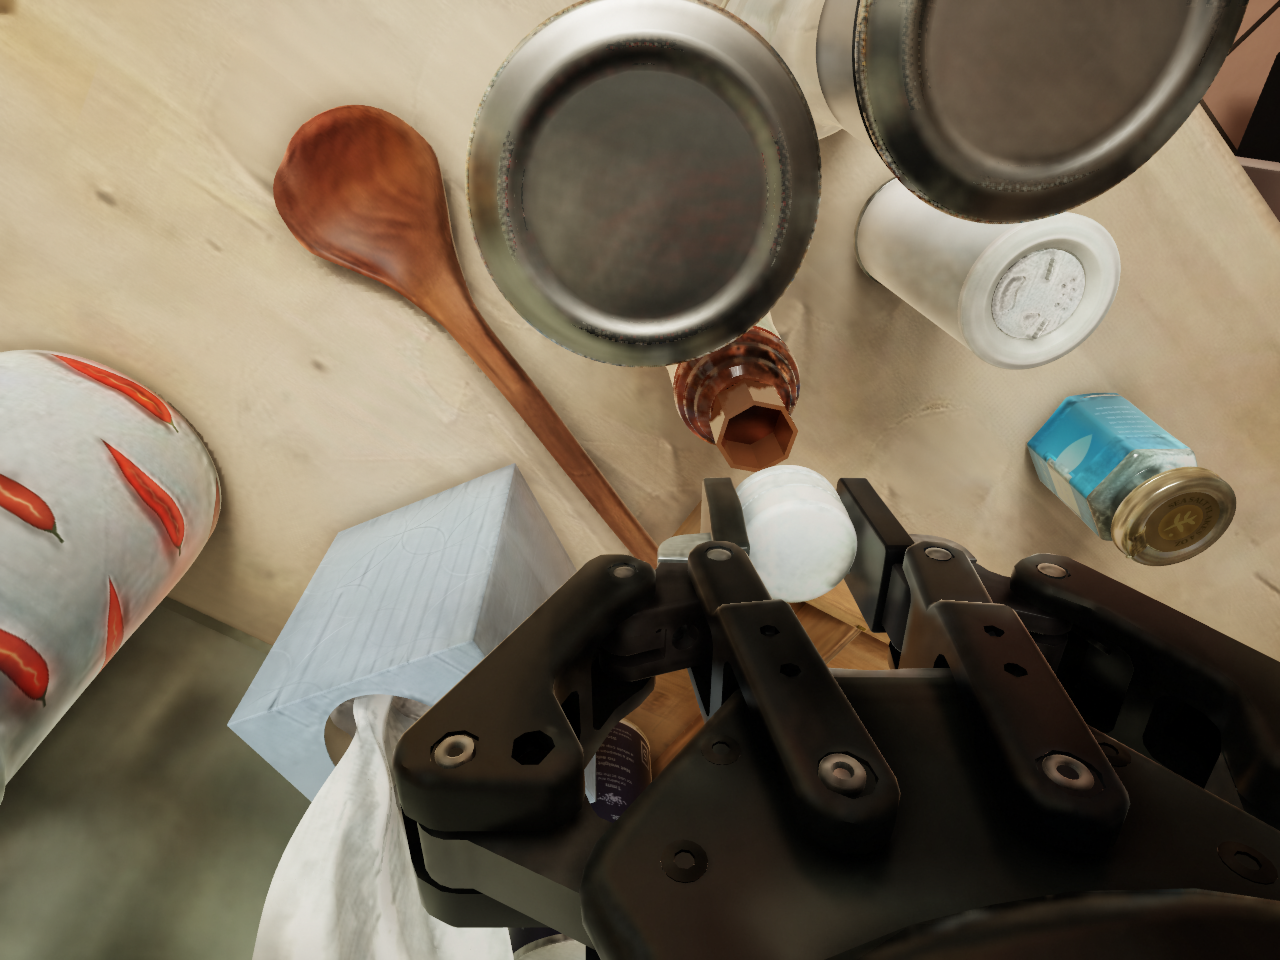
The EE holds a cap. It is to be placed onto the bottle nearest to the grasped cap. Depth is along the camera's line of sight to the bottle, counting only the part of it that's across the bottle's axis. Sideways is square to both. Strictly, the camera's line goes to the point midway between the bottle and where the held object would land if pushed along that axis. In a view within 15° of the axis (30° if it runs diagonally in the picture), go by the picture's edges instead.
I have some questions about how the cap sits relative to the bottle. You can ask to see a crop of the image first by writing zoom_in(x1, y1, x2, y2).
zoom_in(670, 370, 930, 630)
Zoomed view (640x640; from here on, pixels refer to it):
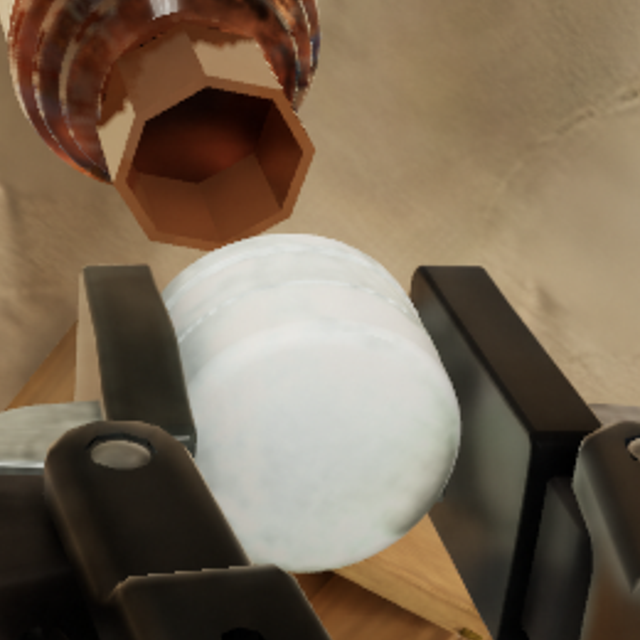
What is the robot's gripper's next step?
Tilt the cap's rear end 6° farther from the camera, pivoting on its leading end. Shift the cap 0.0017 m right and 0.0046 m closer to the camera. Then guide it straight on.
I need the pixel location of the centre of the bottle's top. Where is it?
(213, 167)
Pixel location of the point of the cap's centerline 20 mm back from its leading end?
(315, 461)
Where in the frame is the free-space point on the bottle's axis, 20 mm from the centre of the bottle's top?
(248, 249)
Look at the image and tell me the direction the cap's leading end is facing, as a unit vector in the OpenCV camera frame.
[0.00, -0.43, 0.90]
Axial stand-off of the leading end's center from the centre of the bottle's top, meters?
0.0345 m
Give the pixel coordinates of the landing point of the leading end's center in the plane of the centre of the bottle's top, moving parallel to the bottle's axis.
(213, 202)
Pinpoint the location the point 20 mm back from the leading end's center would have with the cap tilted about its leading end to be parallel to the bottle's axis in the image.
(322, 477)
